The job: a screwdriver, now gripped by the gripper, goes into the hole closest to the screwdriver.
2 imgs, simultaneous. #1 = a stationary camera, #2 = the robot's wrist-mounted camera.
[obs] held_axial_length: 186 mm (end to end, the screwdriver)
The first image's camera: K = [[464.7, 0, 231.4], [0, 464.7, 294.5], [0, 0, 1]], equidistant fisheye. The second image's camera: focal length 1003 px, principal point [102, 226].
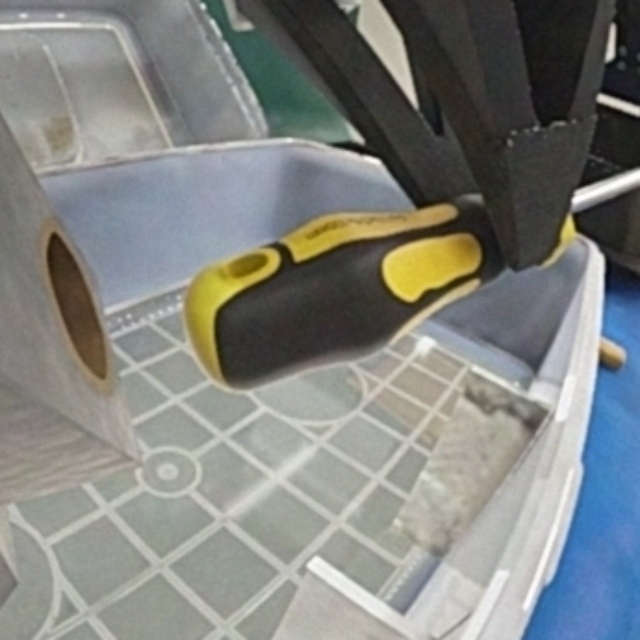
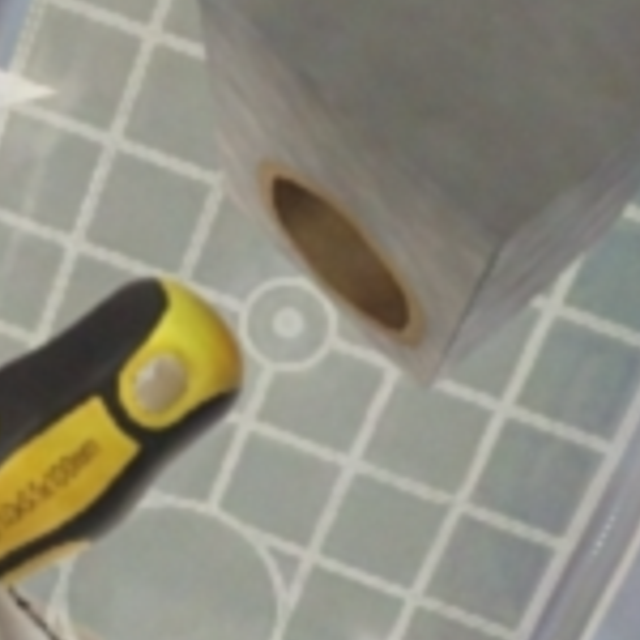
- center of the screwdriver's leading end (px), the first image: [188, 343]
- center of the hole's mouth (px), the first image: [78, 305]
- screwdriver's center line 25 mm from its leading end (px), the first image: [315, 299]
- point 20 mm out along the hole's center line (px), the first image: [188, 267]
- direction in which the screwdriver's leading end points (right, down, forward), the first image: [-0.94, 0.32, -0.09]
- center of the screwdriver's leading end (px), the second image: [217, 314]
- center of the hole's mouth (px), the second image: [336, 254]
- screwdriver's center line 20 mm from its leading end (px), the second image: [112, 401]
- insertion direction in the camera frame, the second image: [0.77, -0.62, 0.14]
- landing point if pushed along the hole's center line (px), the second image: [295, 247]
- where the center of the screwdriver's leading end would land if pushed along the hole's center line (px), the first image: [109, 370]
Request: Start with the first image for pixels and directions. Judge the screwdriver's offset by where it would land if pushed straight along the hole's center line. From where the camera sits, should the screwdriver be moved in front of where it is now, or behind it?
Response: in front
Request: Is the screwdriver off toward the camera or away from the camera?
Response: away from the camera
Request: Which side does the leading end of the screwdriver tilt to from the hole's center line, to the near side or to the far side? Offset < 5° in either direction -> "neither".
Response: neither
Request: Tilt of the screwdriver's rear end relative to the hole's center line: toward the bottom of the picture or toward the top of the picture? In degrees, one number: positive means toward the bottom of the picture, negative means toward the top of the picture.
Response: 0.5
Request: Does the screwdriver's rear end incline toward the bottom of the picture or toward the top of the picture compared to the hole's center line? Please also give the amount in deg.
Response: 0.5° down
